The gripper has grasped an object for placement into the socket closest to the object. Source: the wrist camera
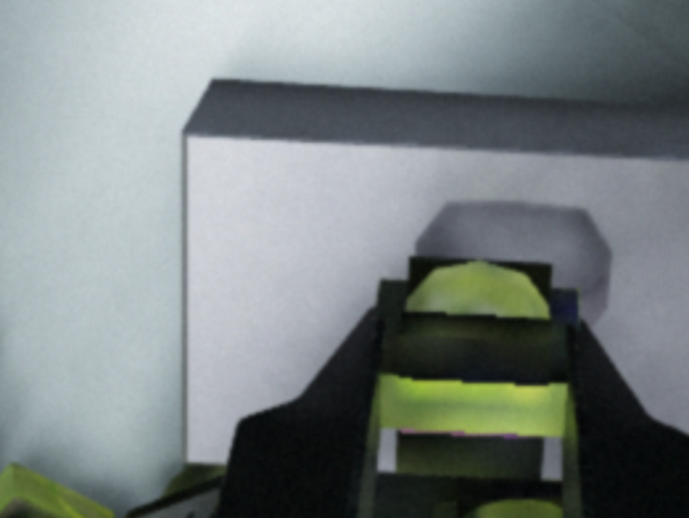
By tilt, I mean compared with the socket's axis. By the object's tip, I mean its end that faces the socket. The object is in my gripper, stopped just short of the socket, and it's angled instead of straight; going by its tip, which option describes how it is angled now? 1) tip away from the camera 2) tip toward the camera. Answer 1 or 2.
2
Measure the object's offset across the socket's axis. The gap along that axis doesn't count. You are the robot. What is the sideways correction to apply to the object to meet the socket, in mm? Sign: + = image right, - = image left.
+4 mm
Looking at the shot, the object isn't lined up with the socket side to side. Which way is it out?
Left
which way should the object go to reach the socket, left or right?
right
